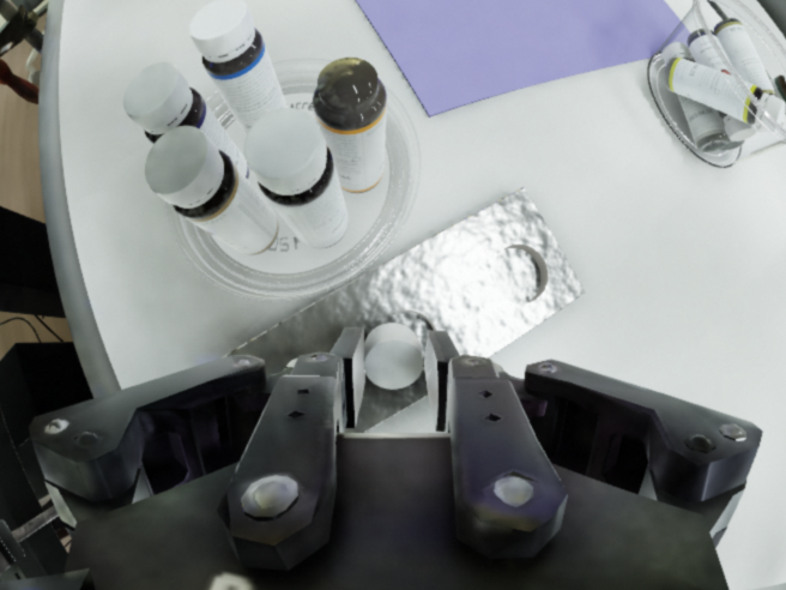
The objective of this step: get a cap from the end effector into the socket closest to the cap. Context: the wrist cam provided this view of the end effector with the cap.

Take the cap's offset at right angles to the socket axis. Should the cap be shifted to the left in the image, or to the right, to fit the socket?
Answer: It should be shifted to the right.
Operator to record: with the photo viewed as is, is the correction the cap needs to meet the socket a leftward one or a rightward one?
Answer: Rightward
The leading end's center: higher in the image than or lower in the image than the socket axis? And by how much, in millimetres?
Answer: Lower, 1.5 mm
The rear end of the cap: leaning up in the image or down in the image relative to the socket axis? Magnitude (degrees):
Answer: Down, 28°
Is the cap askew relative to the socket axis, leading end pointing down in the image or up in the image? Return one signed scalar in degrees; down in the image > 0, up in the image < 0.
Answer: -28
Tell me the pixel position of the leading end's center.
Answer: (391, 346)
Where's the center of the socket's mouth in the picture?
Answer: (407, 342)
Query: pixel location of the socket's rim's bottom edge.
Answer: (407, 374)
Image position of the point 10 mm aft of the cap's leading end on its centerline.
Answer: (393, 360)
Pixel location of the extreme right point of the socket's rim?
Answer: (439, 342)
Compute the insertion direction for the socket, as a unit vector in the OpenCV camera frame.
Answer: [-0.11, 0.12, 0.99]
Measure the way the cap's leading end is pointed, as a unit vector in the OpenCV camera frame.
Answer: [-0.14, -0.36, 0.92]
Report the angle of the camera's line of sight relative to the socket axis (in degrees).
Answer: 4°
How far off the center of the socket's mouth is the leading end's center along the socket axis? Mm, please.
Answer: Hard to tell when looking along the axis: roughly 0 to 15 mm. A side view would help.
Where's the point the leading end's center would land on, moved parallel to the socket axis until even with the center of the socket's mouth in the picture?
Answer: (390, 346)
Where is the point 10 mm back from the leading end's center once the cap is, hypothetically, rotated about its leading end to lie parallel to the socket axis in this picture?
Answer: (392, 347)
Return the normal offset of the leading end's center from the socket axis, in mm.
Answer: 6.6 mm
